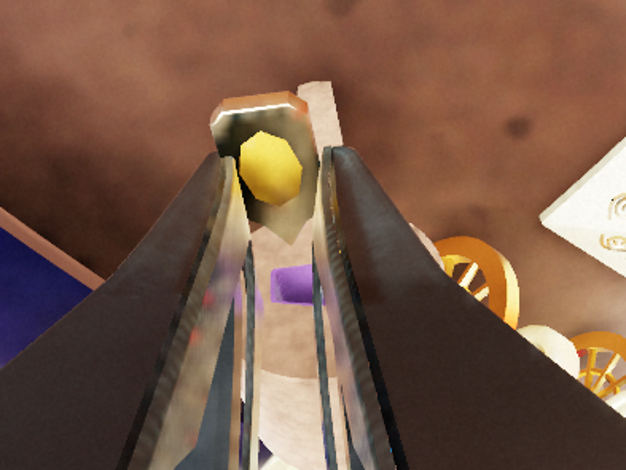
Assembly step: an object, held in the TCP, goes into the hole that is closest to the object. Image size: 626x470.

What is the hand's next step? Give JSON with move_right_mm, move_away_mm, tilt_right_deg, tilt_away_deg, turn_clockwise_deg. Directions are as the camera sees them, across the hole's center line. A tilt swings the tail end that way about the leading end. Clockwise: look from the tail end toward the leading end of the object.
{"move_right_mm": 3.5, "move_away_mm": 12.3, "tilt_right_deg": 0, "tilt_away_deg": 3, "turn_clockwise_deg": 0}
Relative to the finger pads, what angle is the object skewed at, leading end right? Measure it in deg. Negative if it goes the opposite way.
7
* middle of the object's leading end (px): (292, 241)
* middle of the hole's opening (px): (325, 283)
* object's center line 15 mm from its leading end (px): (271, 162)
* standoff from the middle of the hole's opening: 23.4 mm
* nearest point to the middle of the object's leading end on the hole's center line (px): (302, 182)
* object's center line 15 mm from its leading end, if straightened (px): (271, 158)
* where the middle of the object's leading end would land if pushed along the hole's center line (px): (317, 341)
